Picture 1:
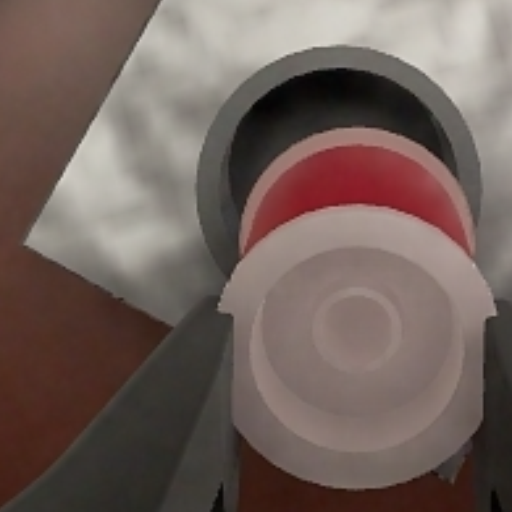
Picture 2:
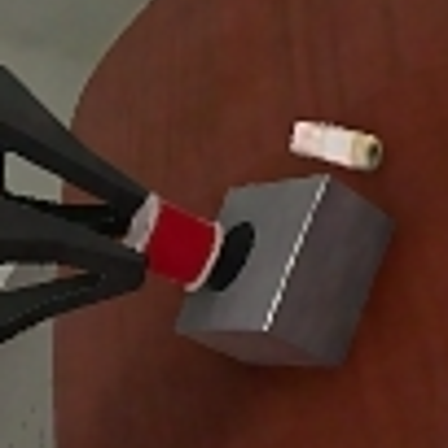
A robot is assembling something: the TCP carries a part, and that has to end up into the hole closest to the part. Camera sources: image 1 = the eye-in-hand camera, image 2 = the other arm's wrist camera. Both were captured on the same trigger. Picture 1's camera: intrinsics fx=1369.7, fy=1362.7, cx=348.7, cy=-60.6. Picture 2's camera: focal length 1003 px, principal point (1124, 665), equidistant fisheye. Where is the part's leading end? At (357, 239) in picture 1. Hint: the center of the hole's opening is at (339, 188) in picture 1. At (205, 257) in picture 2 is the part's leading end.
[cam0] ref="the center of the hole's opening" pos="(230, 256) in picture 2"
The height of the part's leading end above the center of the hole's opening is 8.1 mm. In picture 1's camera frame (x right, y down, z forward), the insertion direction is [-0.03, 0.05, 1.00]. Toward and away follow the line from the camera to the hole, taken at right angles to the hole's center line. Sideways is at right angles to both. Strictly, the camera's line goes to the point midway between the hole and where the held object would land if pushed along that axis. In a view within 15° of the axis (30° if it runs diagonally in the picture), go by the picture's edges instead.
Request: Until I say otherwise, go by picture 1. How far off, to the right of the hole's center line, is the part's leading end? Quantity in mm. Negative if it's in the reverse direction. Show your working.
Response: Leading end at (357, 239), hole at (339, 188)
Gap along the axis ≈ 8.1 mm
Pushed straight in, it lands at (354, 225)
Its miss has a component of 15.2 px to the right
Scale that way ≈ 9.67 px/mm
Offset = 15.2 / 9.67 = 1.6 mm
Answer: 1.6

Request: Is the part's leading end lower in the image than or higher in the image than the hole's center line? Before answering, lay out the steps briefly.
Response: Leading end at (357, 239), hole at (339, 188)
Gap along the axis ≈ 8.1 mm
Pushed straight in, it lands at (354, 225)
Its miss has a component of 37.9 px toward the bottom of the picture
Scale that way ≈ 9.7 px/mm
Offset = 37.9 / 9.7 = 3.9 mm
Answer: Lower

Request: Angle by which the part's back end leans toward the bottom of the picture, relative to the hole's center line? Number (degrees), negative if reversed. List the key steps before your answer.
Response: Leading end at (357, 239)
20 mm back along its center line: (356, 315)
If it were straight, that would be at (365, 280)
The difference has a component of 35.5 px toward the bottom of the picture
At about 12.15 px/mm, that's 35.5 / 12.15 = 2.9 mm
Its back end leans asin(2.9 / 20) = 8° that way, so its leading end points toward the top of the picture
Answer: 8
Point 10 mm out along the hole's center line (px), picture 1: (341, 201)
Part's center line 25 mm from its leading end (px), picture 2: (144, 231)
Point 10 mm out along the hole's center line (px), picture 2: (209, 244)
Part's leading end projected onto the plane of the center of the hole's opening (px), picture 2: (222, 266)
